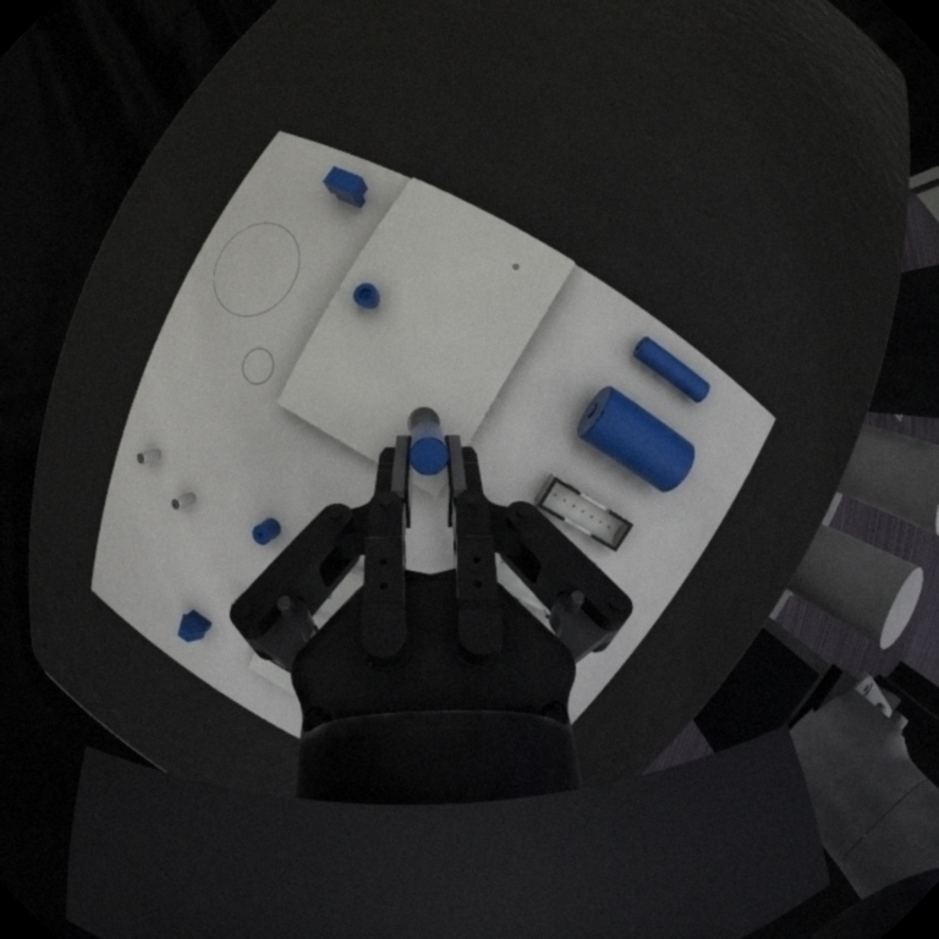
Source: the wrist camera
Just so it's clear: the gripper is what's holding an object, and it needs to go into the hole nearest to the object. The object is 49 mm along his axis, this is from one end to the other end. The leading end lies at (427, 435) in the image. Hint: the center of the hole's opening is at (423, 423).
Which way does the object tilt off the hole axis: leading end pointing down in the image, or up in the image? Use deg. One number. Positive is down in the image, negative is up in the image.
-6

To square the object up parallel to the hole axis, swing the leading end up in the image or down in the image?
Down

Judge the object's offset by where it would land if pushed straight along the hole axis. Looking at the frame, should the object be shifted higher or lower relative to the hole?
Higher

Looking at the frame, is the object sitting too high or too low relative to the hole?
Too low

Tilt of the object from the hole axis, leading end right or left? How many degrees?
6° left

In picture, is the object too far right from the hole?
Yes

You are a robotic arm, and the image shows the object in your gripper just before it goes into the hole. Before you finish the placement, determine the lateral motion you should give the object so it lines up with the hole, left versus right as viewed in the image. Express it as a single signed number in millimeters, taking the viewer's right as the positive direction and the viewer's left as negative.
-2.5 mm

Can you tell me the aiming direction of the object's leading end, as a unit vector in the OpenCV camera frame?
[-0.11, -0.25, 0.96]

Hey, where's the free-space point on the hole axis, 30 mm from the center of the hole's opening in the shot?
(416, 426)

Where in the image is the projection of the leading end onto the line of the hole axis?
(422, 423)

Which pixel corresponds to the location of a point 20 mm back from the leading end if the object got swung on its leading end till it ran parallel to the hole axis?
(423, 439)

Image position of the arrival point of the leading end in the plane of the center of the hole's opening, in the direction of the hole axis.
(428, 435)
